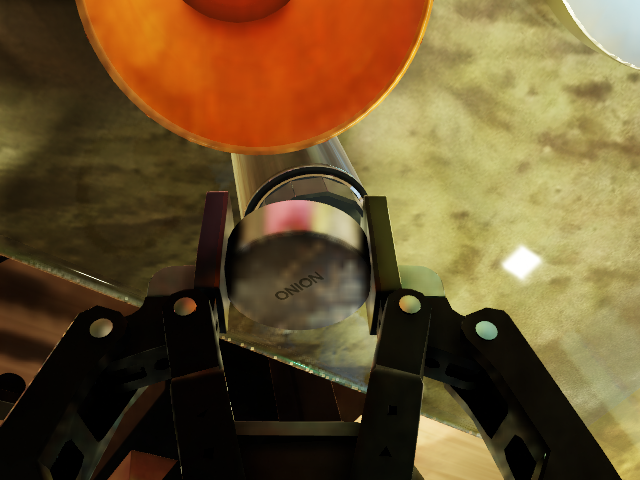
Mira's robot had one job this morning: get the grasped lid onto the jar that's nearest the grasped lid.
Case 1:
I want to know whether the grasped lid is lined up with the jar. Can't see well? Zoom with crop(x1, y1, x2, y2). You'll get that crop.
crop(180, 100, 460, 380)
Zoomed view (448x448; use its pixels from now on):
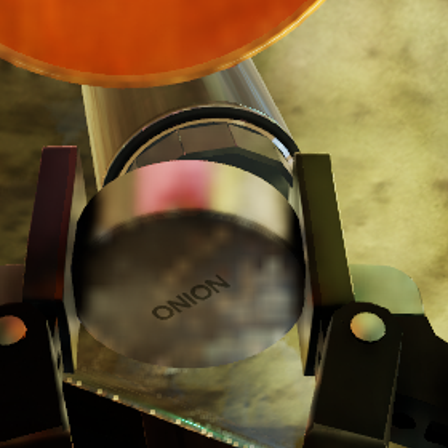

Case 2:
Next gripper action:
Tilt the grasped lid's rear end 11° to the right and 6° nearer to the camera, pivoting on its leading end. Shift the grasped lid 0.6 cm to the right and 0.2 cm further from the camera. Then push it straight on.

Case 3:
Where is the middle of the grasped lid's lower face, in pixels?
x=189, y=247

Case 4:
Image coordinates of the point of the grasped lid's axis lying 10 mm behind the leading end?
x=189, y=286

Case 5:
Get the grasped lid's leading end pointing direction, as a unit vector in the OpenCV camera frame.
[-0.03, -0.69, 0.72]

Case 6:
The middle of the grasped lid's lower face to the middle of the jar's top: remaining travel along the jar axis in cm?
0.5 cm
